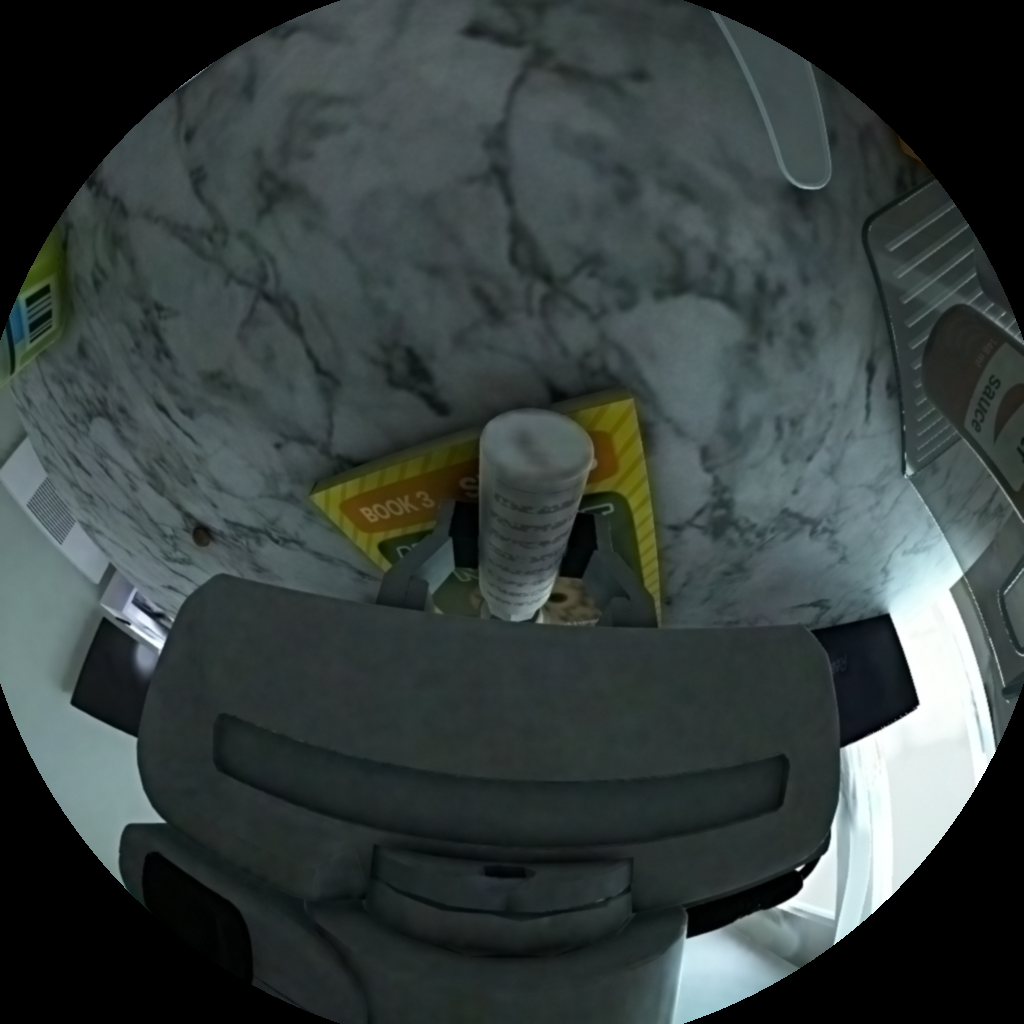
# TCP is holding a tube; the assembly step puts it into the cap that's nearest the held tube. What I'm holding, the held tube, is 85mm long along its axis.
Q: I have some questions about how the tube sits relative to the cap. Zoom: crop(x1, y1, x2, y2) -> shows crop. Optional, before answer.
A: crop(360, 420, 600, 660)
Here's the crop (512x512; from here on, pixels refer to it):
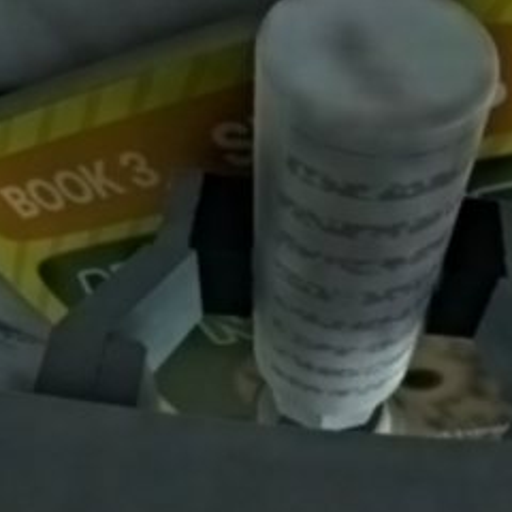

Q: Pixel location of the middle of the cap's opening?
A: (315, 404)

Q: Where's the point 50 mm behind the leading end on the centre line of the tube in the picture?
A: (351, 226)

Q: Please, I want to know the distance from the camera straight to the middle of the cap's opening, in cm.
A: 16.9 cm

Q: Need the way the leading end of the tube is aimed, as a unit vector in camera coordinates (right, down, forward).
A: [-0.07, 0.64, 0.76]

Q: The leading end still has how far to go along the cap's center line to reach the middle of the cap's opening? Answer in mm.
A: 10.2 mm

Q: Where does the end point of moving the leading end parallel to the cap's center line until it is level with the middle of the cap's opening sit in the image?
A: (335, 404)

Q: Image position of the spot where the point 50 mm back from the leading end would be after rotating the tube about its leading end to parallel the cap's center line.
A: (266, 209)

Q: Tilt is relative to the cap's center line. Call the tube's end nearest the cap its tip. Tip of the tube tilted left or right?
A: Left

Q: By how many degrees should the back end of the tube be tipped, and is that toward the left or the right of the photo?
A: 13°, toward the left.

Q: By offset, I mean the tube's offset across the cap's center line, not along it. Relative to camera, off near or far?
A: Near

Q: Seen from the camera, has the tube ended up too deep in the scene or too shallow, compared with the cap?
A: Too shallow

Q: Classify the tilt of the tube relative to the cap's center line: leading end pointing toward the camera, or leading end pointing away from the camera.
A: Away
